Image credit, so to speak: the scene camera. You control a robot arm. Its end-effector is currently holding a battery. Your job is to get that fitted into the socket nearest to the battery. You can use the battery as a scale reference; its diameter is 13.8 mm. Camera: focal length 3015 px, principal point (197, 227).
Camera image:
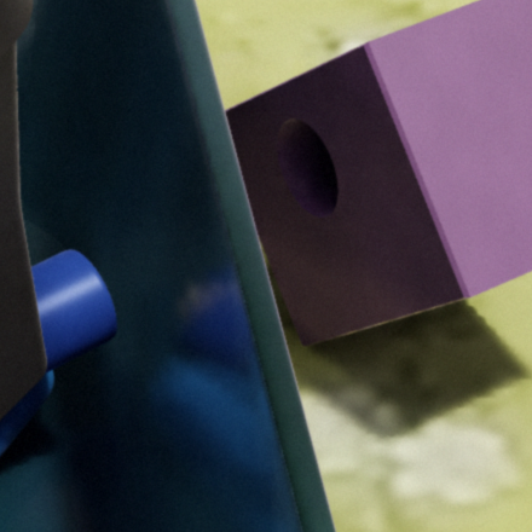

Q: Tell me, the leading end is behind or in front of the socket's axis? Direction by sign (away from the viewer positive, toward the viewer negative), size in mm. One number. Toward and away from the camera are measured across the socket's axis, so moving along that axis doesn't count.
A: -2
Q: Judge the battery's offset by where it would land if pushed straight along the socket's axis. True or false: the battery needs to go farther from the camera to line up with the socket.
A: True
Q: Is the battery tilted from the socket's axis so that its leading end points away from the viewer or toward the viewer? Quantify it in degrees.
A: toward, 4°
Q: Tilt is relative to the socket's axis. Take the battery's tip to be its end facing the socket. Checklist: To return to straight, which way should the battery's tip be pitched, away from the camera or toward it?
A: The tip should be pitched 4° away from the camera.
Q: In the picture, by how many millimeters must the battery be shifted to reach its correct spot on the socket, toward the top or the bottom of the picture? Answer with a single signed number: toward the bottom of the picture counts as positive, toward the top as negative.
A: -5 mm
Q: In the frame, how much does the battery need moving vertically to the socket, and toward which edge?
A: 5 mm, toward the top edge
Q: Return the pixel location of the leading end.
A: (100, 289)
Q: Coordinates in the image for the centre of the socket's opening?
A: (307, 168)
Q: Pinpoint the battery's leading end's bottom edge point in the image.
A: (120, 330)
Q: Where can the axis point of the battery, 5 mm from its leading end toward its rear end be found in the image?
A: (69, 304)
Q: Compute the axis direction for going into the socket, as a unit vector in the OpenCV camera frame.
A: [0.83, -0.33, 0.46]
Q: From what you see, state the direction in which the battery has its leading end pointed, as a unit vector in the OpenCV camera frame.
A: [0.83, -0.41, 0.39]
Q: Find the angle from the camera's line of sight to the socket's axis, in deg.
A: 61°
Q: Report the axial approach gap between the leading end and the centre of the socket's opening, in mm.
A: 38 mm
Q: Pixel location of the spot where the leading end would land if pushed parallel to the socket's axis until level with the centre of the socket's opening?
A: (326, 198)
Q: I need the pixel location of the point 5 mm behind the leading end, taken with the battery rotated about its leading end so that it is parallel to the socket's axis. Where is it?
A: (69, 301)
